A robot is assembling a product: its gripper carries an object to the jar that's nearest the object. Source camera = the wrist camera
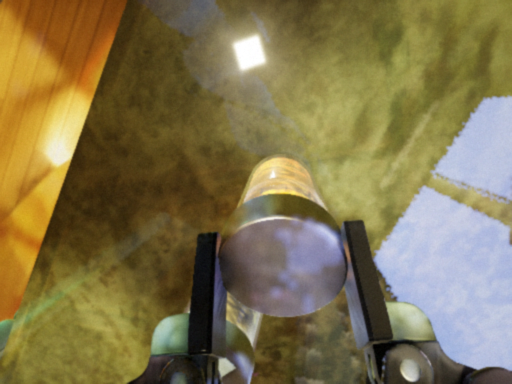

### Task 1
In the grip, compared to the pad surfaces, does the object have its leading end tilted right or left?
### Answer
Right
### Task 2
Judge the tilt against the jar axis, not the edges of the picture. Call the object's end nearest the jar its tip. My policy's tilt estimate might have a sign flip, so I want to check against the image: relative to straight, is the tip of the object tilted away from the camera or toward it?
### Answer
The tip is tilted toward the camera.
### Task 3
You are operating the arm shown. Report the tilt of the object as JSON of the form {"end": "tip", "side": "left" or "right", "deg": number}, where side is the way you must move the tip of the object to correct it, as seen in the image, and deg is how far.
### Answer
{"end": "tip", "side": "right", "deg": 2}
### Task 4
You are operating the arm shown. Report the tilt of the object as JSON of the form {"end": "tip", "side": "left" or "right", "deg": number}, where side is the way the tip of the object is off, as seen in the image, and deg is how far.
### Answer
{"end": "tip", "side": "left", "deg": 2}
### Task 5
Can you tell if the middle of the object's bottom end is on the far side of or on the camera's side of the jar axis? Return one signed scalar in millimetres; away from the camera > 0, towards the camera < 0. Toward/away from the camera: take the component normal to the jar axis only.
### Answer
1
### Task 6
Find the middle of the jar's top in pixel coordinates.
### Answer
(281, 237)
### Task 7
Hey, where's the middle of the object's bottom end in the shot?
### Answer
(280, 246)
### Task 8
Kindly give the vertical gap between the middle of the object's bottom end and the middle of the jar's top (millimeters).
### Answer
8
